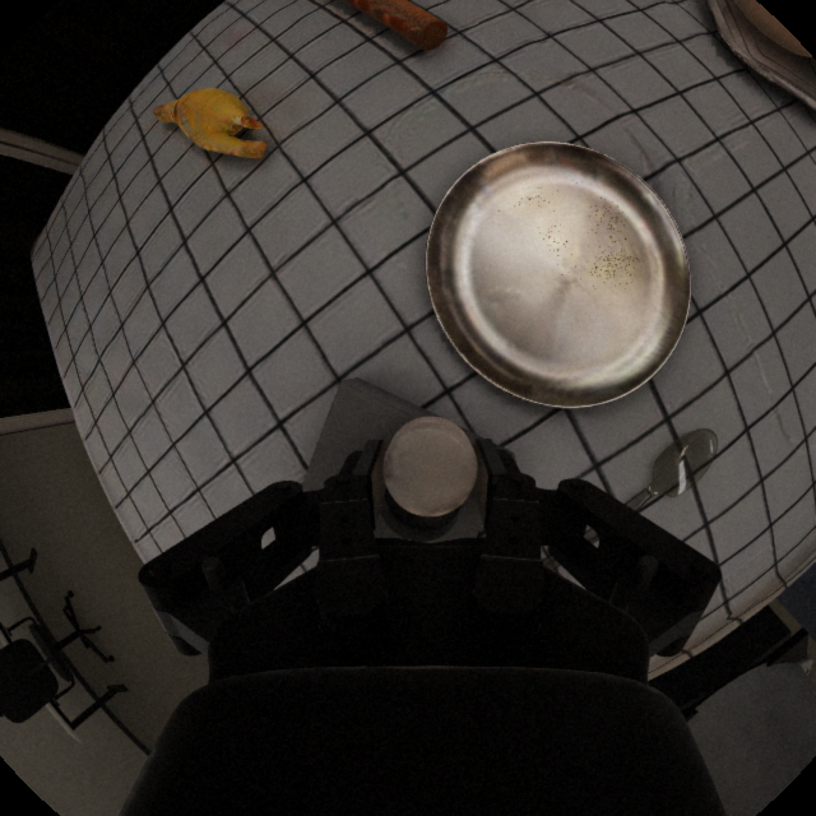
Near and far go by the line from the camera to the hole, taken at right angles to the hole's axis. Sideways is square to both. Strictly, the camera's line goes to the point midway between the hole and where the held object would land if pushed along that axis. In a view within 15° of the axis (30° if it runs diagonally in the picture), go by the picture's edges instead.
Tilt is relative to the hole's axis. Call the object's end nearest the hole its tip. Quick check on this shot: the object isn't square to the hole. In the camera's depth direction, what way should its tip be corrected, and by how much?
Toward the camera, 5°
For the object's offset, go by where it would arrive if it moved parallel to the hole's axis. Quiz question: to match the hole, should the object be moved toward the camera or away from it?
Away from it
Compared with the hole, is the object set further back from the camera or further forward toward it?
Further forward
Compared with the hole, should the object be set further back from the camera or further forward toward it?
Further back
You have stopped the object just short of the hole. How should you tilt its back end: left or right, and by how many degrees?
Left, 8°
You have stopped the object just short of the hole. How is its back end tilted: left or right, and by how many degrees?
Right, 8°
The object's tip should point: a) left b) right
b
